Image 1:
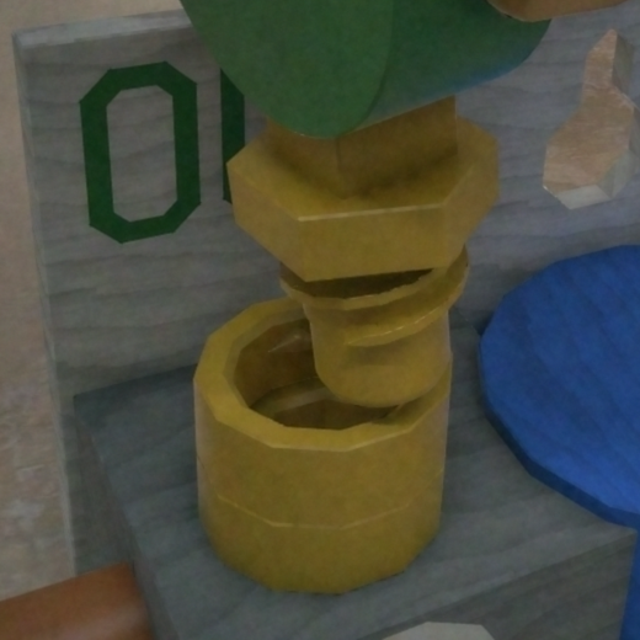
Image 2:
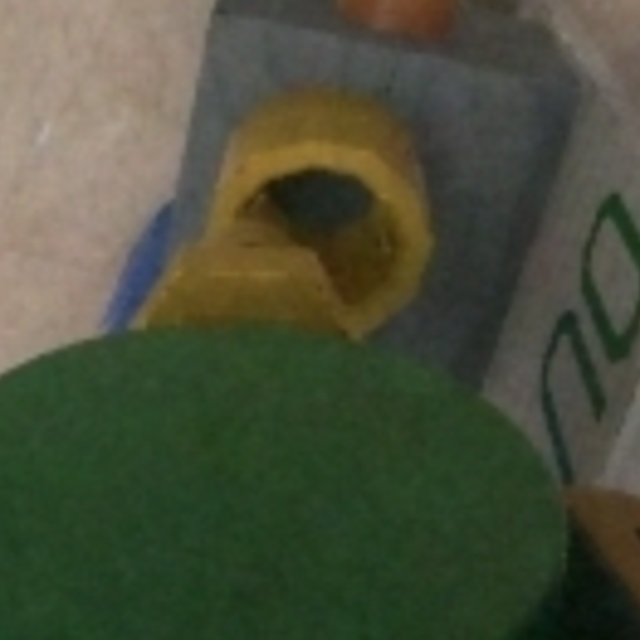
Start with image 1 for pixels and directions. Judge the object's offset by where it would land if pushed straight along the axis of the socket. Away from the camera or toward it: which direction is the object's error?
Toward the camera.

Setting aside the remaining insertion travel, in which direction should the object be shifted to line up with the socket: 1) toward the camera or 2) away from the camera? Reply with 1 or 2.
2

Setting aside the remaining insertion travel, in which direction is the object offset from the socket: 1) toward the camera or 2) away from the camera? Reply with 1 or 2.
1

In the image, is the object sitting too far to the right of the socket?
Yes

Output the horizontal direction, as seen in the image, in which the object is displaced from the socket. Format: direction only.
right

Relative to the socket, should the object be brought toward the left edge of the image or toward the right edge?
It should be brought toward the left edge.

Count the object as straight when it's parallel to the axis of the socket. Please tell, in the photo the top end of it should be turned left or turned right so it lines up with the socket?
right

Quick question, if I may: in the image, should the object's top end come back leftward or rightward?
It should come back 6° rightward.

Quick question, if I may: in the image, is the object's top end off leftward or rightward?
It is off 6° leftward.
